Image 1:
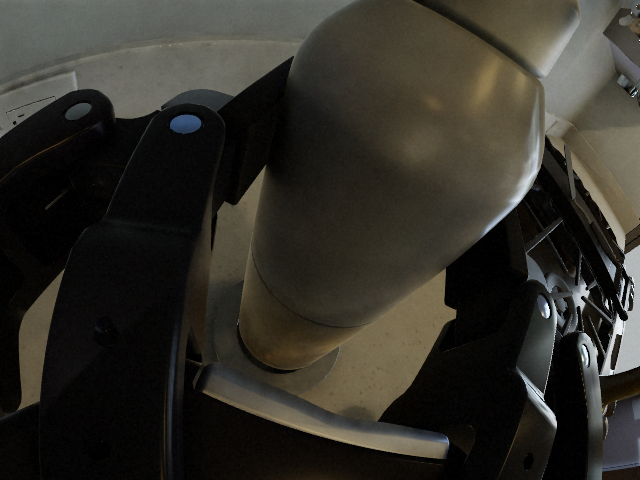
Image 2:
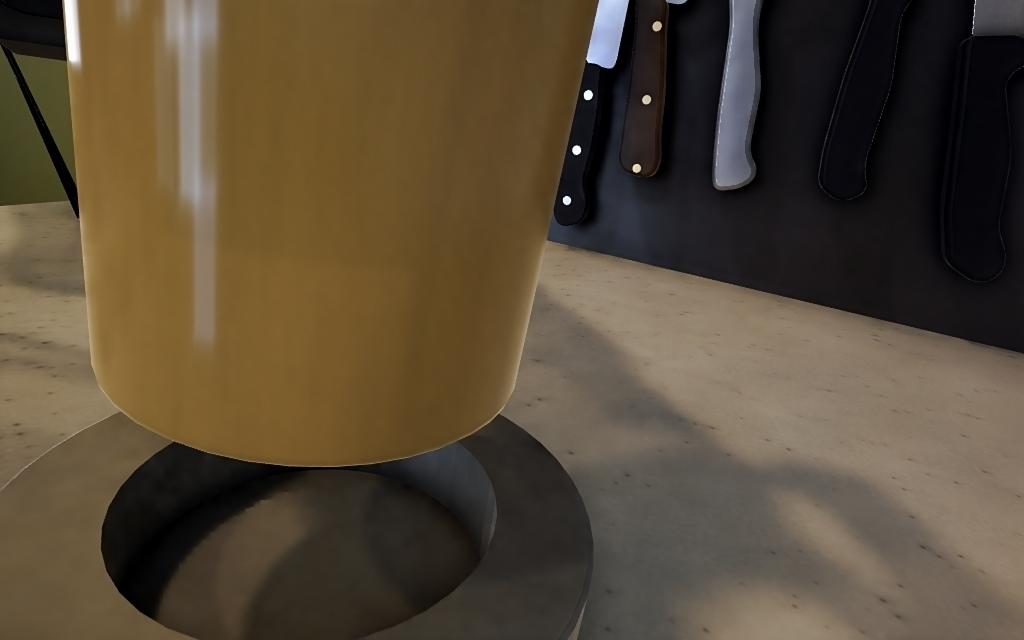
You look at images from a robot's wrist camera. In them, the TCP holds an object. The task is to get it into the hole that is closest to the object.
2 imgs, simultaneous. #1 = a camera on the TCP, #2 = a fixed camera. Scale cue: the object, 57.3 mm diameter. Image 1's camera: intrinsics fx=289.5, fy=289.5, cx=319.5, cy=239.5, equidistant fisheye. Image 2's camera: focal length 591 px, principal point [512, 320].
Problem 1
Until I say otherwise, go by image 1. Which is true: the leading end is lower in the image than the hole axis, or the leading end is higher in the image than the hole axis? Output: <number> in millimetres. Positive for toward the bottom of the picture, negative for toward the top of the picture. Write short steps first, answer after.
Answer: Leading end at [285, 323], hole at [279, 331]
Gap along the axis ≈ 24.6 mm
Pushed straight in, it lands at [278, 332]
Its miss has a component of 0.8 px toward the bottom of the picture
Scale that way ≈ 1.4 px/mm
Offset = 0.8 / 1.4 = 0.6 mm
Final answer: 0.6

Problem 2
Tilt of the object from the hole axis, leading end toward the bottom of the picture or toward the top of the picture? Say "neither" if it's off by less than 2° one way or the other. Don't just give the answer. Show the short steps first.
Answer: Leading end at [285, 323]
50 mm back along its center line: [306, 291]
If it were straight, that would be at [307, 297]
The difference has a component of 5.2 px toward the top of the picture
At about 2.04 px/mm, that's 5.2 / 2.04 = 2.5 mm
Its tail end leans asin(2.5 / 50) = 3° that way, so its leading end points toward the bottom of the picture
Final answer: down

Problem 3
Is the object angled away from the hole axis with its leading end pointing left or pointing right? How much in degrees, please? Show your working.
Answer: Leading end at [285, 323]
50 mm back along its center line: [306, 291]
If it were straight, that would be at [307, 297]
The difference has a component of 1.4 px left
At about 2.13 px/mm, that's 1.4 / 2.13 = 0.7 mm
Its tail end leans asin(0.7 / 50) = 1° that way, so its leading end points right
Final answer: right, 1°
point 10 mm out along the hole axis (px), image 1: [282, 328]
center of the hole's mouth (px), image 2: [318, 492]
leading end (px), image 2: [326, 353]
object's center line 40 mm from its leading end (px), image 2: [350, 69]
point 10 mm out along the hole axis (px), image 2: [321, 439]
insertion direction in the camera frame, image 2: [-0.15, 0.93, 0.34]
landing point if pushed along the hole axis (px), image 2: [320, 489]
